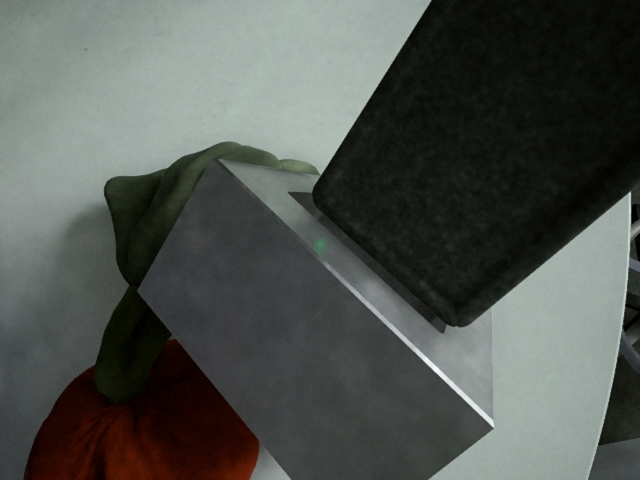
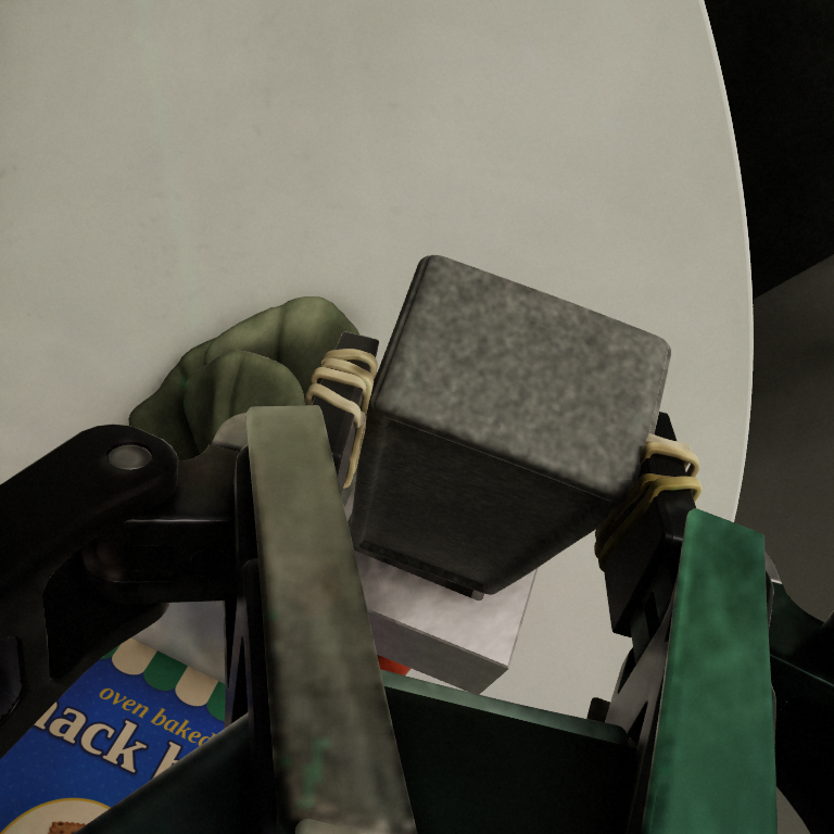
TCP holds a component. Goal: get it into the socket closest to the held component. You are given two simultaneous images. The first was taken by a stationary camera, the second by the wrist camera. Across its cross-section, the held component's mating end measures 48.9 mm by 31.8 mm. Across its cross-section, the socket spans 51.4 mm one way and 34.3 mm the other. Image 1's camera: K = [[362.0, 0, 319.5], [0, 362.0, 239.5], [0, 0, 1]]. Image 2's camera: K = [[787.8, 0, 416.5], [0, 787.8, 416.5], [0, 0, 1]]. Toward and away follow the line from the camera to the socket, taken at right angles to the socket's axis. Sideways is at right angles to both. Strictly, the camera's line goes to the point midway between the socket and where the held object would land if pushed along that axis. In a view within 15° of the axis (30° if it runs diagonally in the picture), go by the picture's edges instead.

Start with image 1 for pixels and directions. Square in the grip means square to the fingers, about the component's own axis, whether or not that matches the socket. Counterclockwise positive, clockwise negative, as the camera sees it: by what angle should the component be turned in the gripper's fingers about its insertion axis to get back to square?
6.9°
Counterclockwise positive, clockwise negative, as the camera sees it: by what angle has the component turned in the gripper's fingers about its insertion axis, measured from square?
-6.9°
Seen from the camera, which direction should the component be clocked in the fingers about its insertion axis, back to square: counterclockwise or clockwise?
counterclockwise
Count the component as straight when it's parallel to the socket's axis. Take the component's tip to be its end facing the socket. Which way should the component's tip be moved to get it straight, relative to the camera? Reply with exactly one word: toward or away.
toward
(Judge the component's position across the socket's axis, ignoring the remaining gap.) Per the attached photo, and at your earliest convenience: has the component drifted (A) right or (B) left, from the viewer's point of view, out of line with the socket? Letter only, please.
A
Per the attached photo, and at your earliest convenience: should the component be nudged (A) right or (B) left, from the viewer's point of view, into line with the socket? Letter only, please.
B
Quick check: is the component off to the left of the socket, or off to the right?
It's off to the right.
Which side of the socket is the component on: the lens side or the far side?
the lens side
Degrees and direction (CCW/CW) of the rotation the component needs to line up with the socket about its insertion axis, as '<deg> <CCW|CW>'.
2.1 CW
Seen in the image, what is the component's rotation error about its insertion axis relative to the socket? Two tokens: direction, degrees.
anticlockwise 2.1
